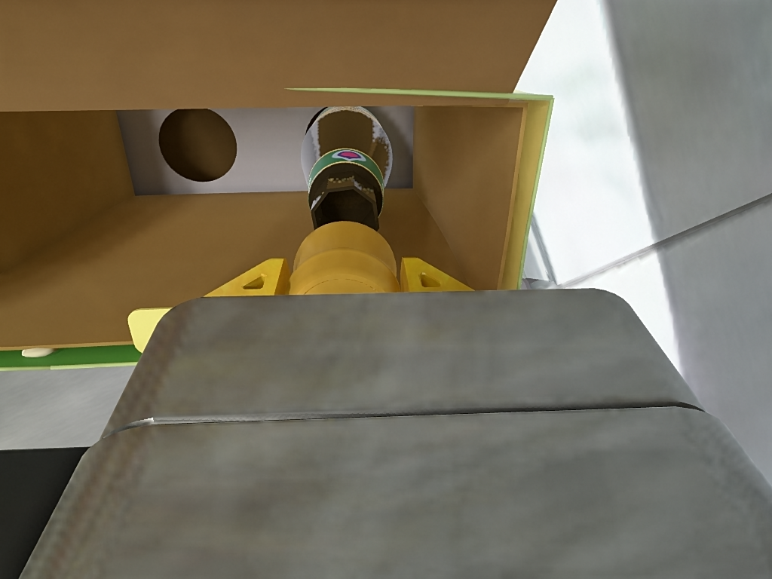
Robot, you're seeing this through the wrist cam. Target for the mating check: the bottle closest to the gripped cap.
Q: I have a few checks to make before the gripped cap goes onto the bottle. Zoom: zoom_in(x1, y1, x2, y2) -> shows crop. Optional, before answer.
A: zoom_in(270, 150, 460, 340)
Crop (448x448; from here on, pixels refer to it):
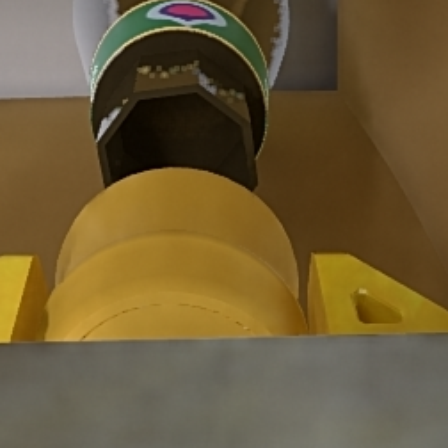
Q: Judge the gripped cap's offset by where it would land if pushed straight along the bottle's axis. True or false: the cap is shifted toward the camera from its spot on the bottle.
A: False
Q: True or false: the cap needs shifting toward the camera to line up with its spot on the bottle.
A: True
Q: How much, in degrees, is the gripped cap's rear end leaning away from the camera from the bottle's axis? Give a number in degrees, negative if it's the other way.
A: +3
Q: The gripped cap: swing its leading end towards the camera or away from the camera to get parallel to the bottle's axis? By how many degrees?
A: away, 3°
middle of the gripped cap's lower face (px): (178, 279)
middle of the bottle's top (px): (178, 163)
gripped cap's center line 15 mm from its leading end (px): (175, 329)
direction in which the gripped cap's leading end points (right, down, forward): [-0.05, -0.47, 0.88]
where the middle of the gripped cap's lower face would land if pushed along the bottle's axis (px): (180, 197)
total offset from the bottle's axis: 6 mm
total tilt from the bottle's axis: 3°
